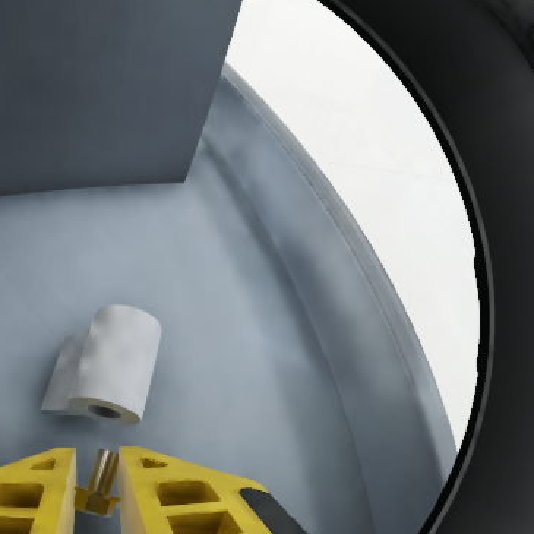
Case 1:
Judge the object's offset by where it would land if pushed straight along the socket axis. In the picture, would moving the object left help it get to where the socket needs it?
Yes
